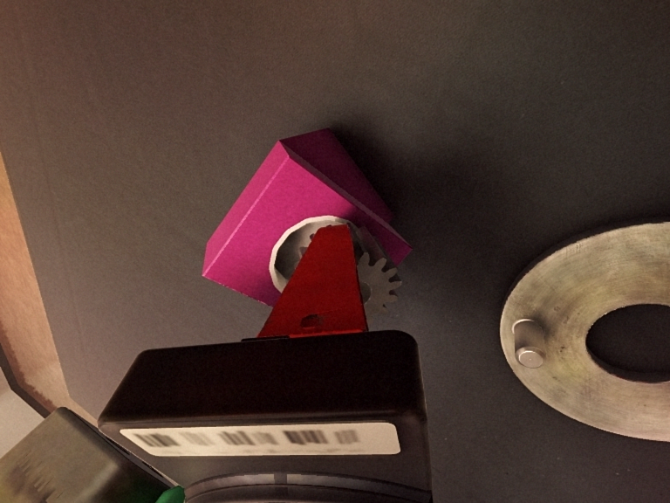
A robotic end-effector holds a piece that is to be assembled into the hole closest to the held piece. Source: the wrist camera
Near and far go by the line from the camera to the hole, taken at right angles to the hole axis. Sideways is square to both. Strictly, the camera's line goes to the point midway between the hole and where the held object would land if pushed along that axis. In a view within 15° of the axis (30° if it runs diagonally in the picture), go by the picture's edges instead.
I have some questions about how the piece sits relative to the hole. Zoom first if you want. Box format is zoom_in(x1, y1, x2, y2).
zoom_in(210, 170, 440, 400)
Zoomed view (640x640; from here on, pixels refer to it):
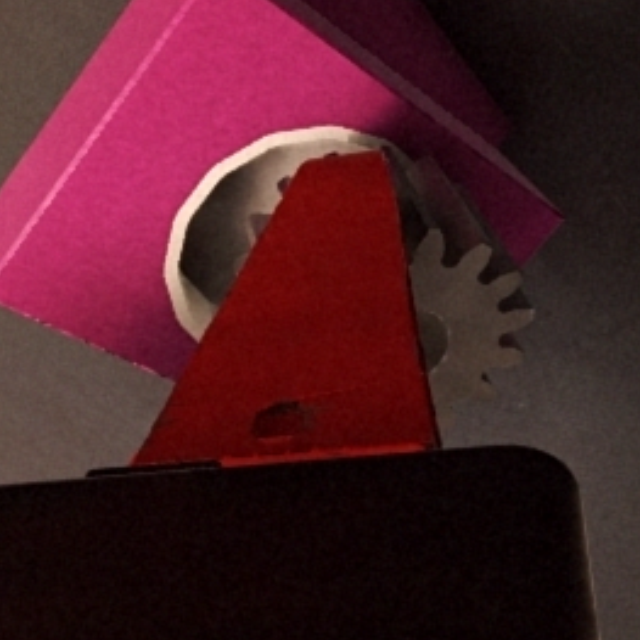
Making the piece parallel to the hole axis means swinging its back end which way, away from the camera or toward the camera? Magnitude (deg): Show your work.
If it were straight, the piece would be seen about 35° from end-on
It's seen about 39° from end-on
Its back end leans 39 - 35 = 4° away from the camera, so its leading end points toward the camera
=> toward, 4°
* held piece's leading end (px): [357, 253]
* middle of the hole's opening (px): [310, 259]
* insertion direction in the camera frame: [-0.27, -0.47, 0.84]
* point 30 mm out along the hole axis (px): [357, 362]
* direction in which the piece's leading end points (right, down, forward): [-0.25, -0.54, 0.80]
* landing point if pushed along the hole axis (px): [350, 240]
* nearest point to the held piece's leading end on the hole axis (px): [316, 273]
